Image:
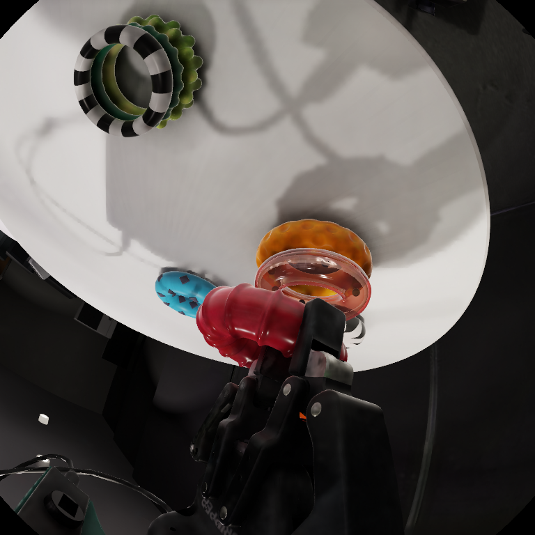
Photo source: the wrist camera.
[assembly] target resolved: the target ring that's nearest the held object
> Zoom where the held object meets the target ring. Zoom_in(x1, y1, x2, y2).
zoom_in(60, 130, 370, 440)
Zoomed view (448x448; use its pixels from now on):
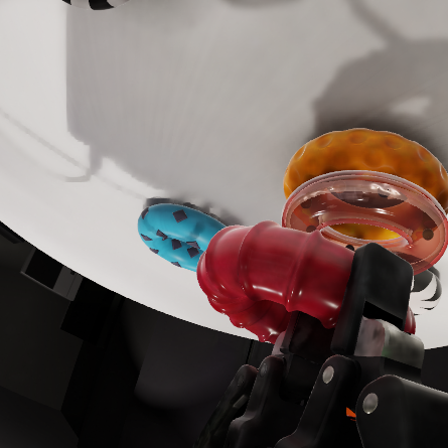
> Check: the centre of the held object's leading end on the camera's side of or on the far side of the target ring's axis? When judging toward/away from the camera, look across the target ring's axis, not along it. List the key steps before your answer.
Leading end at (314, 276), target ring at (361, 253)
Gap along the axis ≈ 16.6 mm
Pushed straight on, it lands at (321, 243)
Its miss has a component of 3.0 px towards the camera
Scale that way ≈ 0.92 px/mm
Offset = 3.0 / 0.92 = 3.3 mm
Answer: camera's side
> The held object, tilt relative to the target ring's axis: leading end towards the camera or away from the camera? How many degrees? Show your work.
If it were straight, the held object would be seen about 70° from end-on
It's seen about 65° from end-on
Its back end leans 70 - 65 = 5° towards the camera, so its leading end points away from the camera
Answer: 5° away
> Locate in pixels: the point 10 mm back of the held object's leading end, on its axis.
(306, 295)
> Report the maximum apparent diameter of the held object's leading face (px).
177
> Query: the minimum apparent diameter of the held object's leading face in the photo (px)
77
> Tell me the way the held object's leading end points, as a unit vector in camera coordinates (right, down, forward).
[0.36, -0.73, 0.58]
